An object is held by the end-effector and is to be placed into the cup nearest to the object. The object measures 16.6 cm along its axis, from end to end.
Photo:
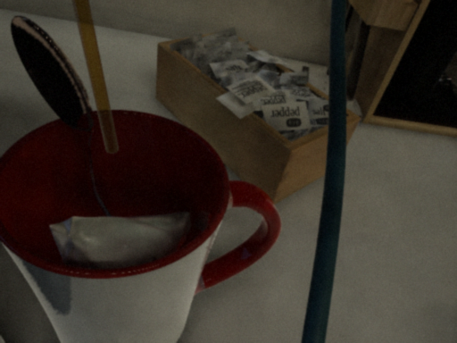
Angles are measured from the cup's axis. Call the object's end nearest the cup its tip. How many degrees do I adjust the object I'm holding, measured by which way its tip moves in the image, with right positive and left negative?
-6.6°
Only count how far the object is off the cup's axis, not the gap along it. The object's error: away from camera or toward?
Away from the camera.
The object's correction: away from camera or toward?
Toward the camera.
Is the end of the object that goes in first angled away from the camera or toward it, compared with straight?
toward
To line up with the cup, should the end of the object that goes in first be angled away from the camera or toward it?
away
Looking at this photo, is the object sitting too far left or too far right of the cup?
It's sitting too far left.
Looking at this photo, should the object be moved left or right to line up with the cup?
It should be moved right.
